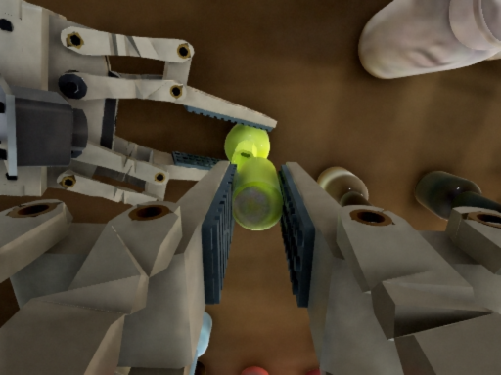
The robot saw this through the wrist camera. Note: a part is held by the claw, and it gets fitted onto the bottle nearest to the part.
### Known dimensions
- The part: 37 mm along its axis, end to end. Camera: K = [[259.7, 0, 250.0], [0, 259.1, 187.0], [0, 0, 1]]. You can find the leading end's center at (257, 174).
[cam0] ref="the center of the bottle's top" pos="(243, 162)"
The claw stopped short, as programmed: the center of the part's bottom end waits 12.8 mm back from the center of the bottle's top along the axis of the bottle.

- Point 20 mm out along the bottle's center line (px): (241, 173)
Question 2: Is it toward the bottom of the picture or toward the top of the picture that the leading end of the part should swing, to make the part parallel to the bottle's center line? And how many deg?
Down, 1 deg
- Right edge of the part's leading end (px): (276, 174)
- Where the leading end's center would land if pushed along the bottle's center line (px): (257, 167)
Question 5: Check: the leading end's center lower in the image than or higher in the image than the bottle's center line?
Lower
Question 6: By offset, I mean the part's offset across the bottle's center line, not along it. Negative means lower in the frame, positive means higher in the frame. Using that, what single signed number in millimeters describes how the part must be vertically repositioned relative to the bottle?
+2.6 mm
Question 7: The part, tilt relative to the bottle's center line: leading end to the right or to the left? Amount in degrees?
Right, 1 deg
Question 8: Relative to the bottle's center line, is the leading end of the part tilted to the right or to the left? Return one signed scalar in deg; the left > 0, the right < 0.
-1
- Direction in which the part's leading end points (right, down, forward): [0.03, -0.34, 0.94]
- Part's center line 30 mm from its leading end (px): (257, 199)
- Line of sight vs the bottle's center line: 13 deg
